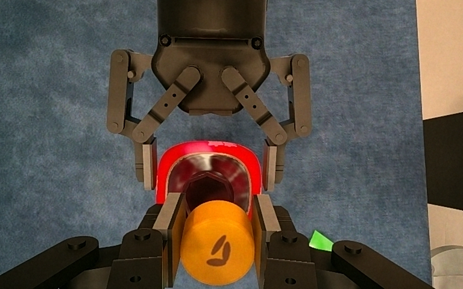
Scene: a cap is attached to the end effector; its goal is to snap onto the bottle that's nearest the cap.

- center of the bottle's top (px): x=206, y=200
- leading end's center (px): x=218, y=232
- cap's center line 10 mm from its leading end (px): x=217, y=243
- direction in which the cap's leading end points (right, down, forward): [-0.03, -0.24, 0.97]
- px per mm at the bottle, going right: 2.2
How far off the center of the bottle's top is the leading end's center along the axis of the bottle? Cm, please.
Can't tell exactly when looking along the axis: probably 0.30 to 2.00 cm. A look from the side would settle it.
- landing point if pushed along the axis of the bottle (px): x=218, y=229
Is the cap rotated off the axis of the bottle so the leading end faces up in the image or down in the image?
up
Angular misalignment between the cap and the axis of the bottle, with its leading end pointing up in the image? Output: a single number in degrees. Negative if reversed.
17
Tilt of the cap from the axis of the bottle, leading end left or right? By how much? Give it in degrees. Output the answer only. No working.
1° right
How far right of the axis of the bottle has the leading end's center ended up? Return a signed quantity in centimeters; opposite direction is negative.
0.52
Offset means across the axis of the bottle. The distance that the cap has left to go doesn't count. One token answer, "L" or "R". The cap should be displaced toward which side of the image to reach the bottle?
L
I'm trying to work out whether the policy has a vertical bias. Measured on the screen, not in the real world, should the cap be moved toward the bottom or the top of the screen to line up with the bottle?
Top
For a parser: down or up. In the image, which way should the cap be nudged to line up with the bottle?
up
